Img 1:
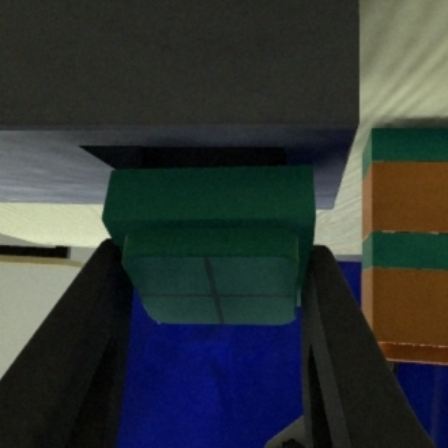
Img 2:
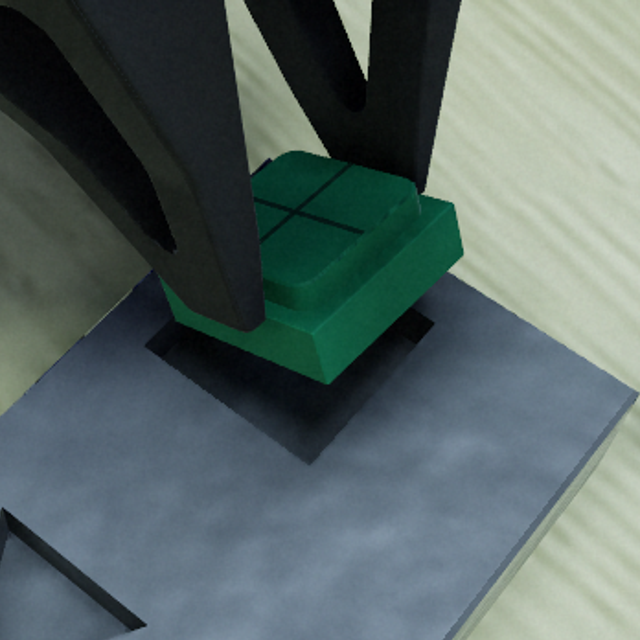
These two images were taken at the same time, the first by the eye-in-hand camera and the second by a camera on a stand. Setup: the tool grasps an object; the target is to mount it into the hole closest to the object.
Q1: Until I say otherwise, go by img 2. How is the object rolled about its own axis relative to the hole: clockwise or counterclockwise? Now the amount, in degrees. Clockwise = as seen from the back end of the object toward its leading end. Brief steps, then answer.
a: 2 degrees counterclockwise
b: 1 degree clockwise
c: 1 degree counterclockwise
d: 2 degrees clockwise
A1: Across its leading end, its midline runs from (247, 351) to (382, 229)
Matched to the hole, that would run from (250, 353) to (379, 228)
So it's rolled about 2° clockwise
So: d
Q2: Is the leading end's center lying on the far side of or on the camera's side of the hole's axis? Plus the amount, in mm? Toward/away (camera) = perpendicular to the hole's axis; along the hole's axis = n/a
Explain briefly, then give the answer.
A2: Img 2: leading end at (317, 288), hole at (290, 334)
Img 1: leading end at (219, 221), hole at (198, 169)
Let g be the gap along the axis, d the offset away from img 2's camera, and s the offset to the right in img 2
s ≈ 3.3 mm
In img 2 it looks 7.3 mm out along the axis: 0.54 g + 0.84 d - 0.01 s = 7.3
In img 1 it looks 9.1 mm out along the axis: 0.98 g - 0.15 d + 0.15 s = 9.1
Solving: g = 9.2 mm, d = 2.8 mm
So: Far side, 2.8 mm
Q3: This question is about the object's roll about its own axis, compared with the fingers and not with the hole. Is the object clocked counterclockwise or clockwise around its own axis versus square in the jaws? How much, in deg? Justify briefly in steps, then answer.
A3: Across its leading end, its midline runs from (247, 351) to (382, 229)
Square in the fingers, that would run from (242, 349) to (388, 231)
So it's rolled about 4° counterclockwise
So: Counterclockwise, 4 degrees
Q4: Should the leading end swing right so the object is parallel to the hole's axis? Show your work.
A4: Leading end at (317, 288)
10 mm back along its center line: (302, 235)
If it were straight, that would be at (322, 249)
The difference has a component of 22.3 px left
At about 6.92 px/mm, that's 22.3 / 6.92 = 3.2 mm
Its back end leans asin(3.2 / 10) = 19° that way, so its leading end points right
So: No
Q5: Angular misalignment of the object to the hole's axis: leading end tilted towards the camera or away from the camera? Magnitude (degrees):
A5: Towards, 17 degrees
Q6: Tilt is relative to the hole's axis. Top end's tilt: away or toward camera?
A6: away
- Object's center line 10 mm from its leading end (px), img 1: (216, 271)
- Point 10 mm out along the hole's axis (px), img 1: (195, 223)
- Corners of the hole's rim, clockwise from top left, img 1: (77, 145), (284, 145), (291, 187), (139, 185)
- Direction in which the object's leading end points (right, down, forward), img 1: [0.06, -0.81, 0.58]
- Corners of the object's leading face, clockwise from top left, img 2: (175, 321), (308, 206), (465, 254), (328, 385)
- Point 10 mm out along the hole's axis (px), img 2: (294, 298)
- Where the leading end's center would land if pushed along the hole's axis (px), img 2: (313, 321)
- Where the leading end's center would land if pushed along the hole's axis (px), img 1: (221, 170)
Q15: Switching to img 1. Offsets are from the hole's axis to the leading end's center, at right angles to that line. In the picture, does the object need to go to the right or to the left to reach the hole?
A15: It needs to go to the left.
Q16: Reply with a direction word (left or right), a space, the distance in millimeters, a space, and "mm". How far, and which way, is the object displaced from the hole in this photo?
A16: right 4.3 mm
